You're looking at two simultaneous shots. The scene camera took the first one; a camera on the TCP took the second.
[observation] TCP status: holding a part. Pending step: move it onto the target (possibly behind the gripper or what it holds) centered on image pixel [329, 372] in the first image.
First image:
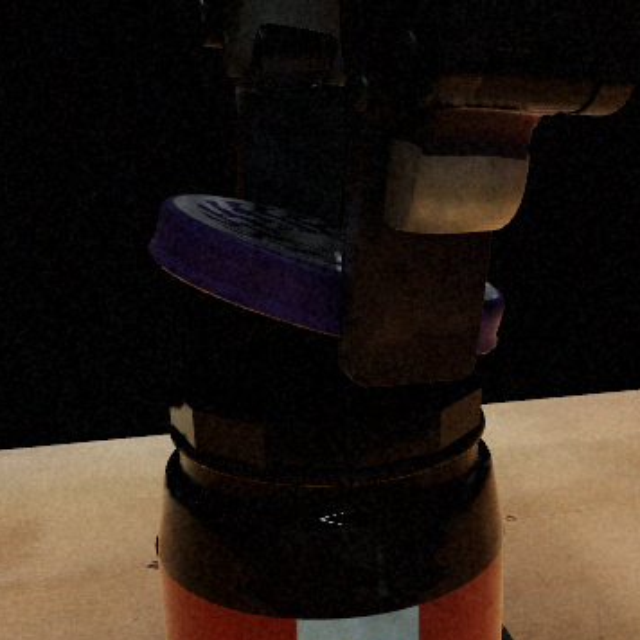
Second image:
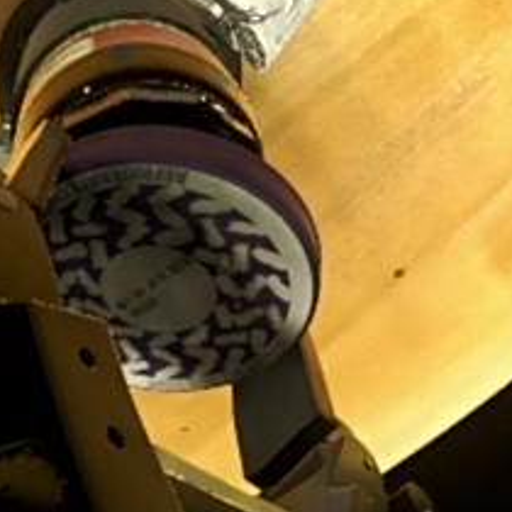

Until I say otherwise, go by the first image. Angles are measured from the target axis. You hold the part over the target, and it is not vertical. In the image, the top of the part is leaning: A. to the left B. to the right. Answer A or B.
B
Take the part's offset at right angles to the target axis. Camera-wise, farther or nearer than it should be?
Farther
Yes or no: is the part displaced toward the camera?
No
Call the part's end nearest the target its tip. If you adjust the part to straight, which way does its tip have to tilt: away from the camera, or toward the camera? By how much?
Away from the camera, 2.1 degrees
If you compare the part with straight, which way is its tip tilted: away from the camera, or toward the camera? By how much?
Toward the camera, 2.1 degrees
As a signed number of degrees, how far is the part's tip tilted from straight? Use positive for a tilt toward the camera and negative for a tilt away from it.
+2.1°
